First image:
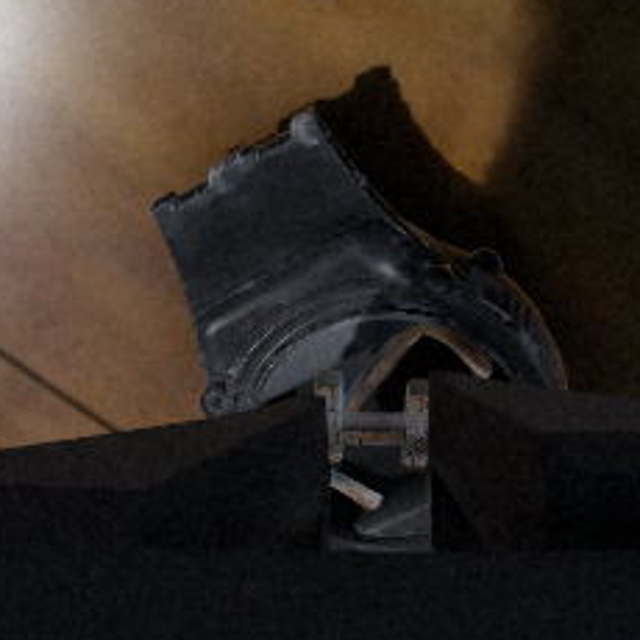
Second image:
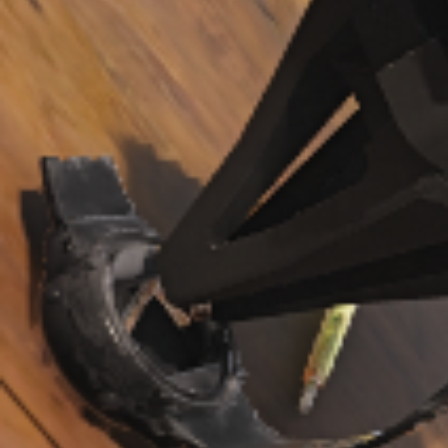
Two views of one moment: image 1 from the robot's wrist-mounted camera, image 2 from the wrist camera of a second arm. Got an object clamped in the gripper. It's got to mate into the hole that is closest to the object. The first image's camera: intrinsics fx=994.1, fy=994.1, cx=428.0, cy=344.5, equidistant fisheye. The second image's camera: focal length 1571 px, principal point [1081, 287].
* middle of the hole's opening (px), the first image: [389, 440]
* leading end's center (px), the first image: [374, 412]
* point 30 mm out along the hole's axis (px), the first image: [388, 600]
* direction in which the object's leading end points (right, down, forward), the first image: [-0.03, -0.60, 0.80]
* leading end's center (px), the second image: [177, 284]
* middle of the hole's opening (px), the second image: [172, 319]
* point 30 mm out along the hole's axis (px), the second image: [292, 264]
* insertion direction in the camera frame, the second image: [-0.91, 0.42, 0.01]
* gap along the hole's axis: 3.7 mm
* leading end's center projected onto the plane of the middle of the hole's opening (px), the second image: [162, 291]
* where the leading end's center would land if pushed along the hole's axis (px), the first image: [374, 395]
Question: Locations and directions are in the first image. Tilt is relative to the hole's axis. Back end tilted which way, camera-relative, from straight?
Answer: Away from the camera.
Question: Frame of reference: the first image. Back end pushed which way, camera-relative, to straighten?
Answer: Toward the camera.
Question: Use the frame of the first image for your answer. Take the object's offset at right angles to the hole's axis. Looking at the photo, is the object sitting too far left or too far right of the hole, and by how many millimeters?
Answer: Too far left, 2.1 mm
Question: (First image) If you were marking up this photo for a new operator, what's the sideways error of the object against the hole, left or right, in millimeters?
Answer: Left, 2.1 mm
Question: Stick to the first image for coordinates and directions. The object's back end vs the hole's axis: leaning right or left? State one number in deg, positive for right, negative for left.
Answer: 0.2
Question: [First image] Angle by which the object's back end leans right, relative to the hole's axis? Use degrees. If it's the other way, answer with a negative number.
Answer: 0.2
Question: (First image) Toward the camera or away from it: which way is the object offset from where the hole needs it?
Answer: Toward
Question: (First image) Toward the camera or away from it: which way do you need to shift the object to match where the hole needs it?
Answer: Away
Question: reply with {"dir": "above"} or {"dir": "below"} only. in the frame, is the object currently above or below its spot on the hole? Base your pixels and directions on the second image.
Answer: {"dir": "above"}
